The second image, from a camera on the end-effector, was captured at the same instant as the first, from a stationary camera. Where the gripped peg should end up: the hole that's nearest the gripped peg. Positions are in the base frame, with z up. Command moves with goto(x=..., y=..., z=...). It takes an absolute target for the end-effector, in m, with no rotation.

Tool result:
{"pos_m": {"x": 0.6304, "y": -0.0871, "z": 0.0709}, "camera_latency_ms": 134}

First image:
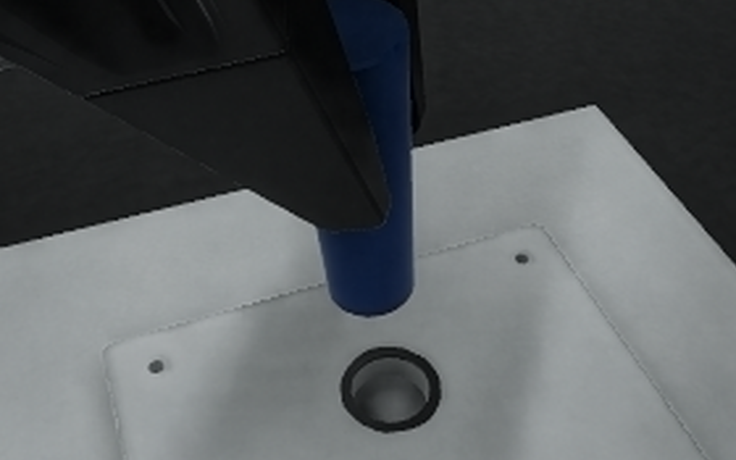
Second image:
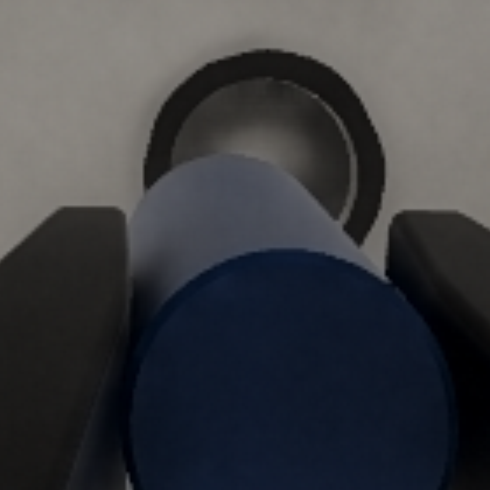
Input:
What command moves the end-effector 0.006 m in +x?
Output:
goto(x=0.6364, y=-0.0871, z=0.0709)
